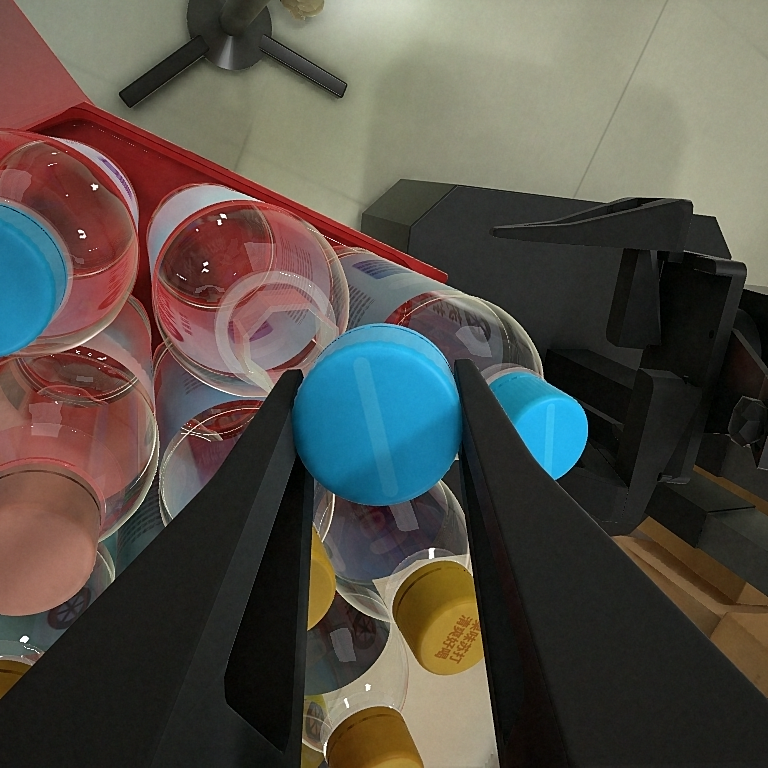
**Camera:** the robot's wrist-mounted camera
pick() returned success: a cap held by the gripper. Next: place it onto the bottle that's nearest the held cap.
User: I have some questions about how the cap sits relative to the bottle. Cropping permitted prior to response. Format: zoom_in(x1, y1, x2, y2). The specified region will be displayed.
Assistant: zoom_in(140, 220, 530, 610)
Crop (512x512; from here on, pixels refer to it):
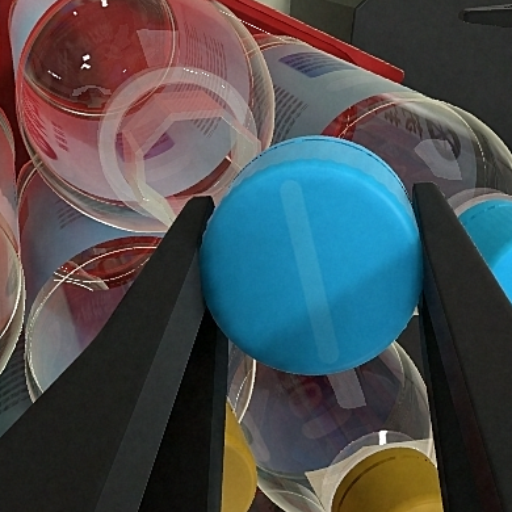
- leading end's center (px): x=317, y=233
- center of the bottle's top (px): x=201, y=172
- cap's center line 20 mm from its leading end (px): x=310, y=273
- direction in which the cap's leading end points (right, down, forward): [0.04, -0.23, 0.97]
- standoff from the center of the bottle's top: 31 mm
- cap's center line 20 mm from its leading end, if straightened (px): x=370, y=287
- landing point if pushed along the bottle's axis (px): x=258, y=174
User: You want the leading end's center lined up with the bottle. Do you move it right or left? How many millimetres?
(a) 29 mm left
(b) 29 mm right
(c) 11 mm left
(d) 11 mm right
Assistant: c
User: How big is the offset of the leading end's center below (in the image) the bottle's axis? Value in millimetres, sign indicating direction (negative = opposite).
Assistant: 2
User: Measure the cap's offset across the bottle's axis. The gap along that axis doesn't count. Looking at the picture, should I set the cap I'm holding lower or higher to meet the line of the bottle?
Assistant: higher
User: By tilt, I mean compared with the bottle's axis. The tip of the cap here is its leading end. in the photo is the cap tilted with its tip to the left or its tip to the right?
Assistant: right
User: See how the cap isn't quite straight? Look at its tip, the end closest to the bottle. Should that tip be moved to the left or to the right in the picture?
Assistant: Left
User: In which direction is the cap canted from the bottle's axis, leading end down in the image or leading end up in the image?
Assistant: down
